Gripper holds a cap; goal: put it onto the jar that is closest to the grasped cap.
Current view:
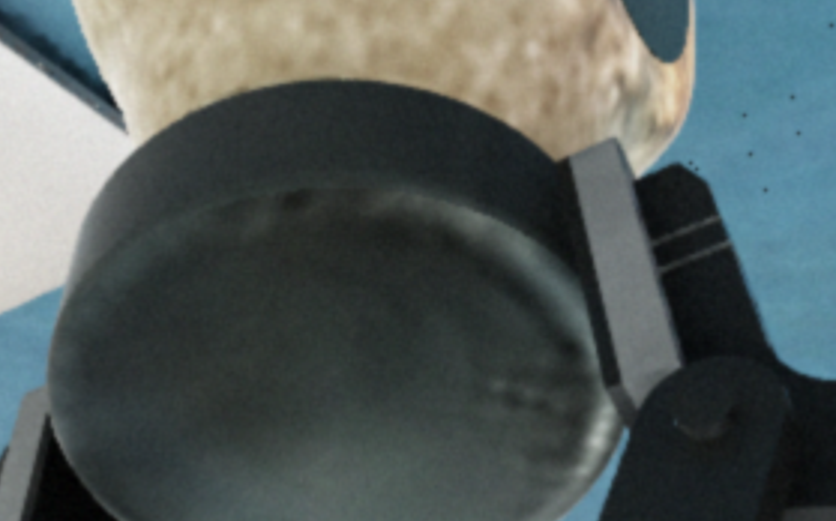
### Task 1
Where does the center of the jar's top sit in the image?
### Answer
[355, 222]
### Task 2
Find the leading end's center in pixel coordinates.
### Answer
[340, 312]
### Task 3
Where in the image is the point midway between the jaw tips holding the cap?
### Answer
[338, 326]
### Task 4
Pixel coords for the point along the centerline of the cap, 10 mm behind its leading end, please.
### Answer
[340, 368]
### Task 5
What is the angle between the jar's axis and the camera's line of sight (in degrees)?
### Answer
55
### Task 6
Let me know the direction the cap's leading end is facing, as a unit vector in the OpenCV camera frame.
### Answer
[-0.01, -0.69, 0.72]
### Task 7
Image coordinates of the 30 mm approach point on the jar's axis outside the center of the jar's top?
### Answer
[322, 431]
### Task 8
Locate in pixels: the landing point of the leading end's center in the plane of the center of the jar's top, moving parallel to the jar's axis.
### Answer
[354, 223]
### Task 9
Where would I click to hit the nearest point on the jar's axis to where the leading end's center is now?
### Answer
[341, 311]
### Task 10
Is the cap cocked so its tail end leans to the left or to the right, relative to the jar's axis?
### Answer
right
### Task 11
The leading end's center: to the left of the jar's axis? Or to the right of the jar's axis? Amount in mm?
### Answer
0.1 mm left
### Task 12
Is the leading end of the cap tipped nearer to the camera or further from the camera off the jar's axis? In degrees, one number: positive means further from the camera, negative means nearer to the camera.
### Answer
+18
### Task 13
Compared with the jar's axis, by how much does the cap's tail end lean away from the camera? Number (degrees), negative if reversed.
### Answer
-18
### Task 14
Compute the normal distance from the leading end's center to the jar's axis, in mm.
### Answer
0.3
